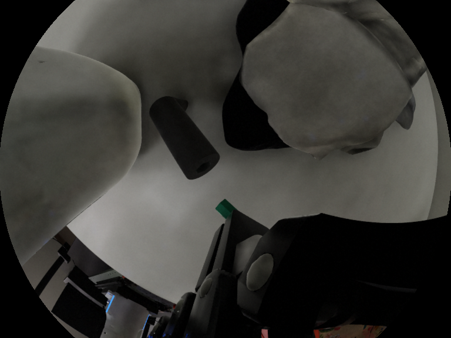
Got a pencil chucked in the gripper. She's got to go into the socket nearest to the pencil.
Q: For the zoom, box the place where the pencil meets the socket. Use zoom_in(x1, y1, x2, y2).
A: zoom_in(160, 130, 260, 230)
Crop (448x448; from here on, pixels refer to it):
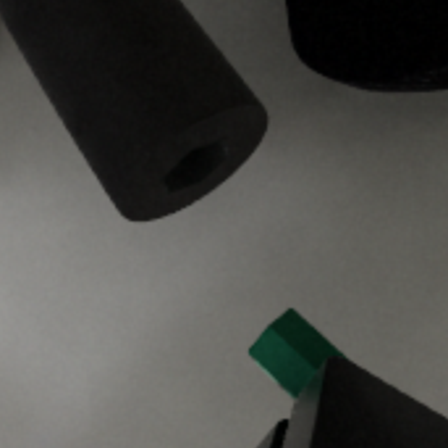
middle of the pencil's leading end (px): (269, 332)
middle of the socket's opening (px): (196, 166)
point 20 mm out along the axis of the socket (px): (304, 315)
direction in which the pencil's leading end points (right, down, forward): [-0.73, -0.63, 0.29]
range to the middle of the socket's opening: 7.7 cm
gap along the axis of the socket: 18.1 mm
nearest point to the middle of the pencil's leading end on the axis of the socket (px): (293, 300)
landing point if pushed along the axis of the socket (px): (183, 211)
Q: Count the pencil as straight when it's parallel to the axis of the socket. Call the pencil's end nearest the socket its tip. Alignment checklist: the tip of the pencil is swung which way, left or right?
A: left
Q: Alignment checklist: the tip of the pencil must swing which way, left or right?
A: right
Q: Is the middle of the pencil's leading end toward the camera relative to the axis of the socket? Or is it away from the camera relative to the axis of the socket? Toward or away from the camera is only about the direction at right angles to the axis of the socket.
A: away
